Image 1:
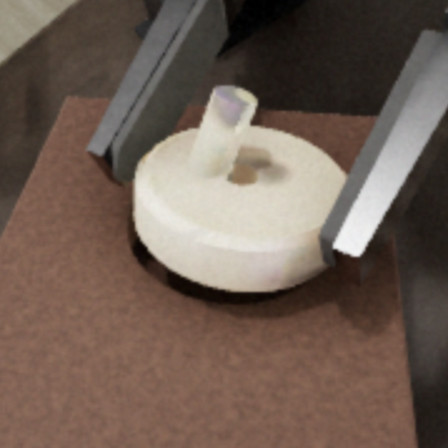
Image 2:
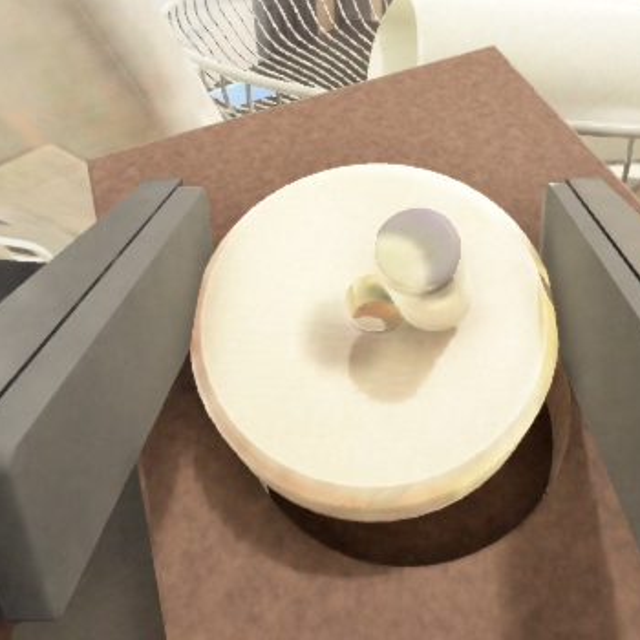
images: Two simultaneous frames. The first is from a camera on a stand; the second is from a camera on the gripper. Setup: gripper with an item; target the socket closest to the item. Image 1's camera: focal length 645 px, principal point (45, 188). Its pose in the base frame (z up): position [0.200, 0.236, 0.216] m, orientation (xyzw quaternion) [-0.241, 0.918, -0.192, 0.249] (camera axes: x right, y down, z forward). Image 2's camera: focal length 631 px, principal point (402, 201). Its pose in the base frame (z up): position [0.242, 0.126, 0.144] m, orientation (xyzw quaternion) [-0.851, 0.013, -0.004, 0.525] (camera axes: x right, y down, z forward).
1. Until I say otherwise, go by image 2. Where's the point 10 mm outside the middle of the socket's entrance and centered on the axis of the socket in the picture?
(406, 345)
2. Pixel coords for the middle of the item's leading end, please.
(377, 344)
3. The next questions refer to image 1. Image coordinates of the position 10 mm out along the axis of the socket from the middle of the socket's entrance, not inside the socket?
(226, 191)
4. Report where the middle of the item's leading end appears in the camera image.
(234, 223)
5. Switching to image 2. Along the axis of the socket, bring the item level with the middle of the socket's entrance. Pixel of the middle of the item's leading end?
(378, 363)
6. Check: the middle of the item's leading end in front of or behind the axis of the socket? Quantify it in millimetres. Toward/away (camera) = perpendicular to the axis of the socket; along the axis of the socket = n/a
Behind, 3.0 mm
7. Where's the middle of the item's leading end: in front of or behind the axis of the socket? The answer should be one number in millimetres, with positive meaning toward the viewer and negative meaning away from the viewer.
-3.0
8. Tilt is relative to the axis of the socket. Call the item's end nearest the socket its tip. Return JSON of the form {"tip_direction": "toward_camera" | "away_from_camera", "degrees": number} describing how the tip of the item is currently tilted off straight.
{"tip_direction": "away_from_camera", "degrees": 7}
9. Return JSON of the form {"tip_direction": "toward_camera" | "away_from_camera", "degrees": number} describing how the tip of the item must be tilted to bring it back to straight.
{"tip_direction": "toward_camera", "degrees": 7}
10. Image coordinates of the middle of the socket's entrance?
(406, 383)
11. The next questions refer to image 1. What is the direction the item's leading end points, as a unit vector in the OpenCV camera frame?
[0.07, 0.81, 0.59]
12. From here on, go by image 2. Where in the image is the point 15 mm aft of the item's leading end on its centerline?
(375, 290)
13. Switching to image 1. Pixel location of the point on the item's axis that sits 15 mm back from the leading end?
(242, 162)
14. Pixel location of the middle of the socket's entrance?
(224, 225)
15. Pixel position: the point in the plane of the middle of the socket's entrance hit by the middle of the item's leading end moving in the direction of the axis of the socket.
(232, 240)
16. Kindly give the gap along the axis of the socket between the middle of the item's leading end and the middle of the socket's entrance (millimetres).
5.2 mm
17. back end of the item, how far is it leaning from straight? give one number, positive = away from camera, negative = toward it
+6°
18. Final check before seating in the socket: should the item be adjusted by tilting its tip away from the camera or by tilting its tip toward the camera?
It should be adjusted by tilting its tip 6° away from the camera.
